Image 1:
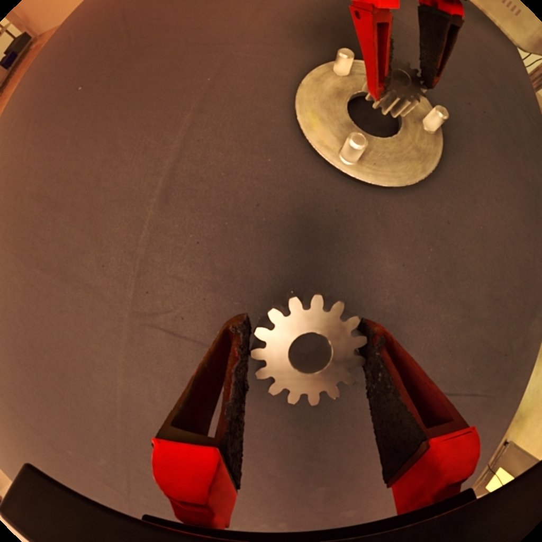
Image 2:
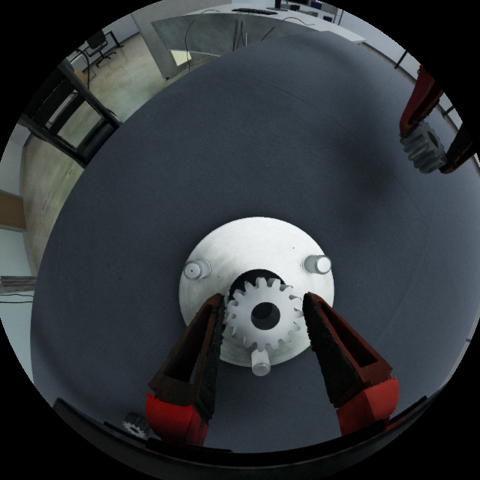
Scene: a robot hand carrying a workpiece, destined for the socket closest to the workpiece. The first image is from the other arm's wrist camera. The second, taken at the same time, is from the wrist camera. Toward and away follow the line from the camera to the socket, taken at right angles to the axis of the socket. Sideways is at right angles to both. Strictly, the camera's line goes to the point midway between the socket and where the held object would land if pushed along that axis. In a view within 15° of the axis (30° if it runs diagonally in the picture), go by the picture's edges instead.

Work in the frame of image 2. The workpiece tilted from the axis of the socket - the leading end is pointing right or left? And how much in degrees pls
1 deg left
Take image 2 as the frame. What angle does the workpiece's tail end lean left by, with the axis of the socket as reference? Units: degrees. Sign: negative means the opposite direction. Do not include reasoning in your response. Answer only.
-1
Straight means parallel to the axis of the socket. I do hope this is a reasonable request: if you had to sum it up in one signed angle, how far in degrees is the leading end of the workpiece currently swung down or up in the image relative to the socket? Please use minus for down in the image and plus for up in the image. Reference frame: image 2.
-7°
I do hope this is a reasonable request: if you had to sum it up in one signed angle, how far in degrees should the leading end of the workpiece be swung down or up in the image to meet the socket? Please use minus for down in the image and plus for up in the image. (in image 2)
+7°
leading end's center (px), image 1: (387, 94)
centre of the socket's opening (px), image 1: (375, 112)
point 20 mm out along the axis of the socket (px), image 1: (383, 99)
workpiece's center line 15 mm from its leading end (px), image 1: (395, 84)
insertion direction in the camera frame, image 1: [0.03, 0.01, 1.00]
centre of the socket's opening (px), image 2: (258, 299)
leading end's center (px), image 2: (261, 308)
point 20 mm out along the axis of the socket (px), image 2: (260, 306)
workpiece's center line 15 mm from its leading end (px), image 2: (263, 312)
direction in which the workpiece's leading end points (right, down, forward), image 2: [0.02, 0.22, 0.98]
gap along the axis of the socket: 28 mm
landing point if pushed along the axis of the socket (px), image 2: (258, 298)
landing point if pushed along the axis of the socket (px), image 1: (376, 113)
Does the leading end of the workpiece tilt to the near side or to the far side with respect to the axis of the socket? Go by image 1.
far side
